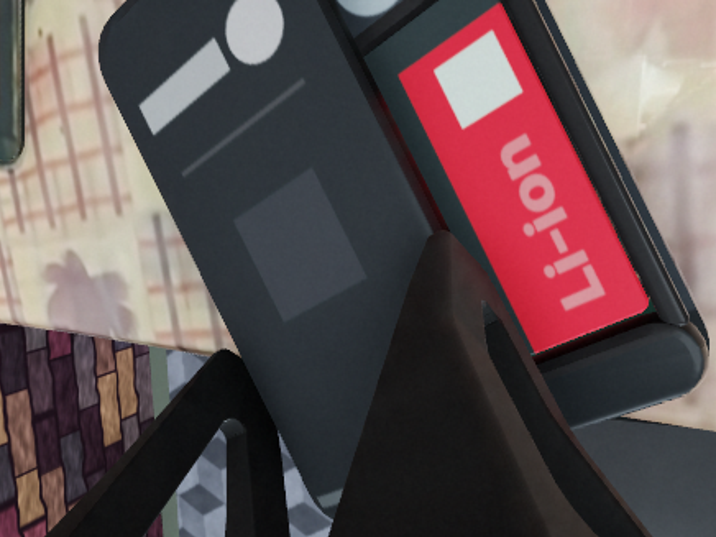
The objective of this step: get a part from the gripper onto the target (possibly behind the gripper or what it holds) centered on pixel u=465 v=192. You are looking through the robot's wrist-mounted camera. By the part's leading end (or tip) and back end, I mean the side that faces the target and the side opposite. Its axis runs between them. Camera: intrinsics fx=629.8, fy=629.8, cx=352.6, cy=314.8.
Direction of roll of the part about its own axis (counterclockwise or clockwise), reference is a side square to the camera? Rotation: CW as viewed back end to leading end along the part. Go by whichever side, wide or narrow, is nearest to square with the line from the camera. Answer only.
counterclockwise
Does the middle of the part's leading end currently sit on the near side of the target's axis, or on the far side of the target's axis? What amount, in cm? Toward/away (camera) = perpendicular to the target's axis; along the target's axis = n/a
far side, 3.26 cm
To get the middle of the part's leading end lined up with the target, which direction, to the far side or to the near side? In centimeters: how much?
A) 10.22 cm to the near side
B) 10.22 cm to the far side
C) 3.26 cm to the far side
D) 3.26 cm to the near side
D
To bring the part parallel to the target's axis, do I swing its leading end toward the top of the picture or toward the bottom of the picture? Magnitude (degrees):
down, 1°
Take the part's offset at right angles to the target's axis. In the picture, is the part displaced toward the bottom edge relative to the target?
Yes
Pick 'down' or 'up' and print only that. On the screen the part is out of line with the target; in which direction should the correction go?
up
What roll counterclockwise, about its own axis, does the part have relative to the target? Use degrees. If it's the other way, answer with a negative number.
0
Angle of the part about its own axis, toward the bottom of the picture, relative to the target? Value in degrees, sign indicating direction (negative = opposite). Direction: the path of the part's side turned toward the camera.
0
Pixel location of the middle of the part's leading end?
[308, 230]
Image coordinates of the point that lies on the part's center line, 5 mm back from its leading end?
[295, 232]
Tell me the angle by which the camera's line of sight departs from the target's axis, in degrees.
17°
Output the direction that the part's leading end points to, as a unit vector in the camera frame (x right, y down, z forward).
[0.44, -0.21, 0.87]
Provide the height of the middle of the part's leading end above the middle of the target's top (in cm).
0.26 cm
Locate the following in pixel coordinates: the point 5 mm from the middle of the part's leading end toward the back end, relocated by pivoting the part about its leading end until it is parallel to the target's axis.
[295, 232]
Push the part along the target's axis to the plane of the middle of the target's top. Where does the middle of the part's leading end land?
[314, 229]
